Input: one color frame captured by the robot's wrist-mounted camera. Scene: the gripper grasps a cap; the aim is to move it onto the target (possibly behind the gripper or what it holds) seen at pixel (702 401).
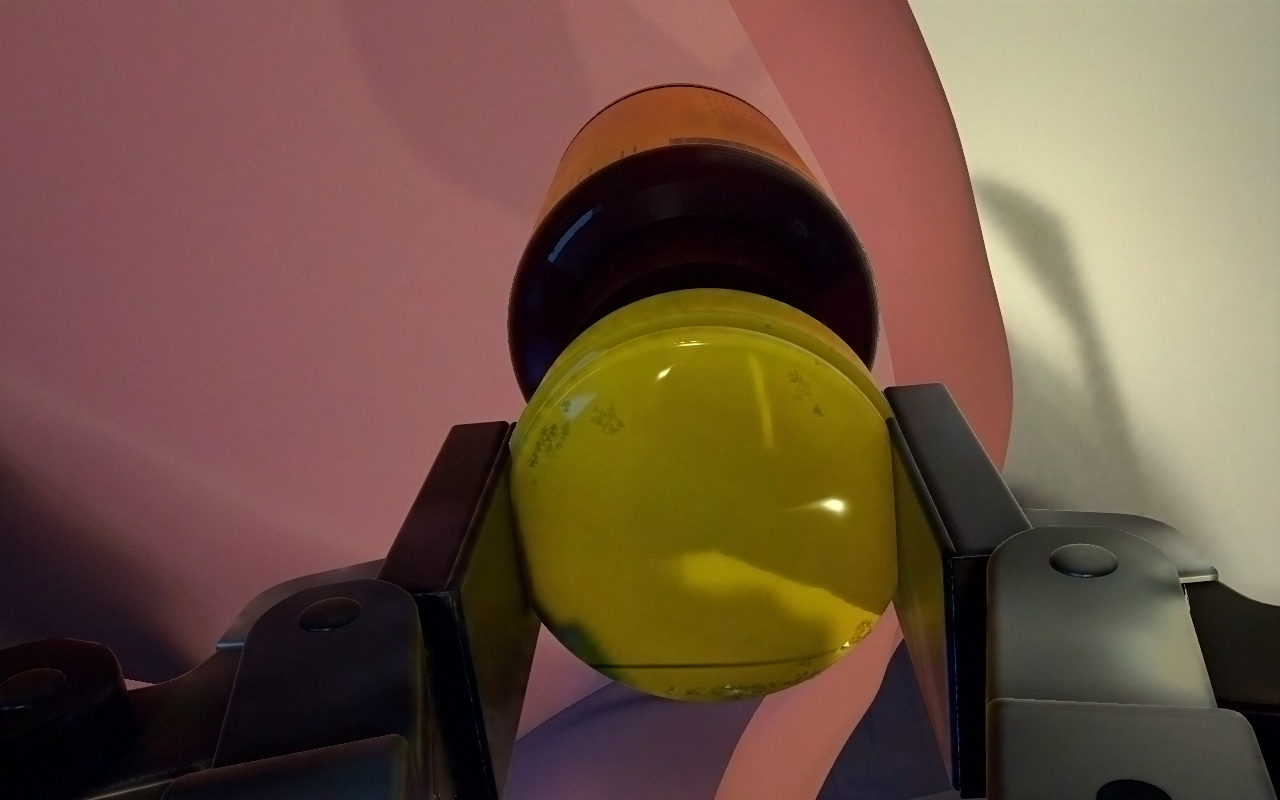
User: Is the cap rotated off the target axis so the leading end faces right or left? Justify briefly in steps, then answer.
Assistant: Leading end at (707, 471)
10 mm back along its center line: (706, 510)
If it were straight, that would be at (712, 512)
The difference has a component of 5.3 px left
At about 10.15 px/mm, that's 5.3 / 10.15 = 0.5 mm
Its tail end leans asin(0.5 / 10) = 3° that way, so its leading end points right
=> right
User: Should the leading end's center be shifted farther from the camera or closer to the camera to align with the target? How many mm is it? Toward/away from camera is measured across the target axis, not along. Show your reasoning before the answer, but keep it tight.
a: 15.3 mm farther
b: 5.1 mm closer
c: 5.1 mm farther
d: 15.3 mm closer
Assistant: Leading end at (707, 471), target at (702, 401)
Gap along the axis ≈ 7.6 mm
Pushed straight on, it lands at (704, 444)
Its miss has a component of 42.6 px farther from the camera
Scale that way ≈ 8.32 px/mm
Offset = 42.6 / 8.32 = 5.1 mm
=> b
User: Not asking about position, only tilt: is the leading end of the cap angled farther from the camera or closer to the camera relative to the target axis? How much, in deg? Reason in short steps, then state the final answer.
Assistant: If it were straight, the cap would be seen about 24° from end-on
It's seen about 23° from end-on
Its tail end leans 24 - 23 = 1° closer to the camera, so its leading end points farther from the camera
=> farther, 1 deg
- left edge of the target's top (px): (559, 418)
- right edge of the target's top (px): (846, 383)
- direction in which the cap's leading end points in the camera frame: [0.06, -0.33, 0.94]
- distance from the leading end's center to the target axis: 5.1 mm
